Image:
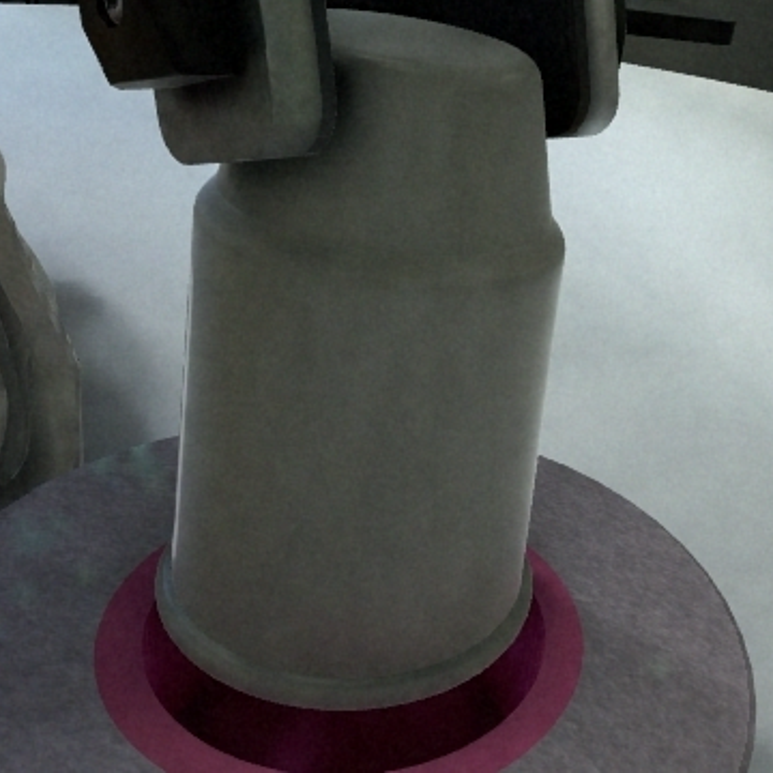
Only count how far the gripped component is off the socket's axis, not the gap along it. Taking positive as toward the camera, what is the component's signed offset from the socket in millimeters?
-3.4 mm
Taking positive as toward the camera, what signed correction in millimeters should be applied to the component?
+3.4 mm
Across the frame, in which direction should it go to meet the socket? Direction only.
right
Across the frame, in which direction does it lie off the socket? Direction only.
left
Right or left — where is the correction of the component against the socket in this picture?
Right
